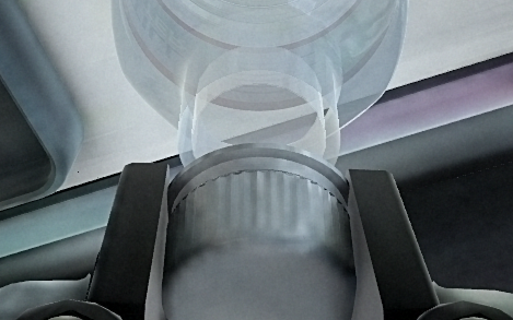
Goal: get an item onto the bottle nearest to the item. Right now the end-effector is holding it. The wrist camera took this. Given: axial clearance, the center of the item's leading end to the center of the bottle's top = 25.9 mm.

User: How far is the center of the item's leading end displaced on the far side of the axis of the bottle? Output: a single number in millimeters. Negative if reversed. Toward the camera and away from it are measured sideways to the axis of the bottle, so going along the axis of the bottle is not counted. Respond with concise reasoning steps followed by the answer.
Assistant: Leading end at [259, 215], bottle at [258, 142]
Gap along the axis ≈ 25.9 mm
Pushed straight on, it lands at [260, 118]
Its miss has a component of 24.8 px towards the camera
Scale that way ≈ 5.23 px/mm
Offset = 24.8 / 5.23 = 4.7 mm
Final answer: -4.7
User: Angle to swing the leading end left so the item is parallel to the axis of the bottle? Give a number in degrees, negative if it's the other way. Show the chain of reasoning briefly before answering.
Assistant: Leading end at [259, 215]
10 mm back along its center line: [259, 268]
If it were straight, that would be at [259, 261]
The difference has a component of 0.9 px right
At about 7.64 px/mm, that's 0.9 / 7.64 = 0.1 mm
Its rear end leans asin(0.1 / 10) = 1° that way, so its leading end points left
Final answer: -1
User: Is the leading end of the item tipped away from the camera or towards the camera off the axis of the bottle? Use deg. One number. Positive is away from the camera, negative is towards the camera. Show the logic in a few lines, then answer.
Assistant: Leading end at [259, 215]
10 mm back along its center line: [259, 268]
If it were straight, that would be at [259, 261]
The difference has a component of 7.8 px away from the camera
At about 5.82 px/mm, that's 7.8 / 5.82 = 1.3 mm
Its rear end leans asin(1.3 / 10) = 7° that way, so its leading end points towards the camera
Final answer: -7
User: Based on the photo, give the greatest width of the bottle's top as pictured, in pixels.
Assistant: 135 px
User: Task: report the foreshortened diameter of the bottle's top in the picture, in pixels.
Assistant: 113 px
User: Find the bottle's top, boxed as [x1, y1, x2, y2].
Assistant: [191, 83, 326, 197]
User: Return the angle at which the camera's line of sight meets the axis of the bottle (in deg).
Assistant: 33°
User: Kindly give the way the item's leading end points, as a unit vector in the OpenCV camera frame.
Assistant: [0.00, -0.71, 0.70]
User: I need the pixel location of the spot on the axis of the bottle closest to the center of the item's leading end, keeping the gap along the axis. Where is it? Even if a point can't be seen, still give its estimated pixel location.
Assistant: [257, 241]
